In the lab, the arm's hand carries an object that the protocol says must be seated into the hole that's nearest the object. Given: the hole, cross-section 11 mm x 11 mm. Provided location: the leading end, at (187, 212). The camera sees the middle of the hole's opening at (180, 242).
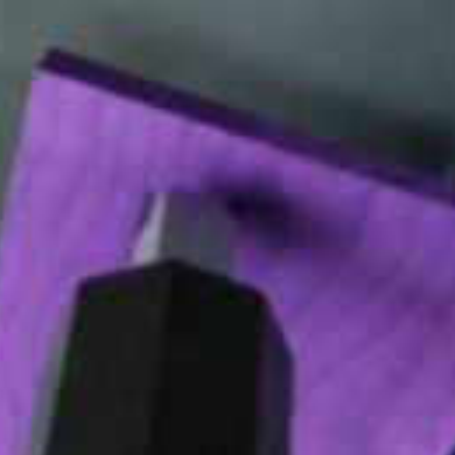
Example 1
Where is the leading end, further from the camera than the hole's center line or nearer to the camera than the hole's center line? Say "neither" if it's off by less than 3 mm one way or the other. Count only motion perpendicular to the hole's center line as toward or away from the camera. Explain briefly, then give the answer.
Leading end at (187, 212), hole at (180, 242)
Gap along the axis ≈ 3.9 mm
Pushed straight in, it lands at (191, 197)
Its miss has a component of 46.4 px nearer to the camera
Scale that way ≈ 6.3 px/mm
Offset = 46.4 / 6.3 = 7.4 mm
Final answer: nearer
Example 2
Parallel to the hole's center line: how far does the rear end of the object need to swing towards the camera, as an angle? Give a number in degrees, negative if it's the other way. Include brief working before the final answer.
Leading end at (187, 212)
30 mm back along its center line: (165, 386)
If it were straight, that would be at (144, 359)
The difference has a component of 21.5 px further from the camera
At about 6.76 px/mm, that's 21.5 / 6.76 = 3.2 mm
Its rear end leans asin(3.2 / 30) = 6° that way, so its leading end points nearer to the camera
Final answer: 6
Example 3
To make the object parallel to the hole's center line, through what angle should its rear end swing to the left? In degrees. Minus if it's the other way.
6
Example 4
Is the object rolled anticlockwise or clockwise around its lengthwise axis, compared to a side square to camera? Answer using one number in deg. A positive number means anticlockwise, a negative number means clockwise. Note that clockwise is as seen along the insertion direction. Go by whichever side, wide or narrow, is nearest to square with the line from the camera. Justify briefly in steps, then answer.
Across its leading end, its midline runs from (158, 201) to (215, 223)
Square to the camera, that would run from (156, 209) to (218, 216)
So it's rolled about 19° clockwise
Final answer: -19
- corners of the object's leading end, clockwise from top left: (171, 178), (229, 201), (202, 245), (146, 223)
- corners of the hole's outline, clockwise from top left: (151, 193), (235, 221), (208, 288), (129, 261)
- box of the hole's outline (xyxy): [129, 193, 235, 288]
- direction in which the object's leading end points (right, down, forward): [0.14, -0.75, 0.65]
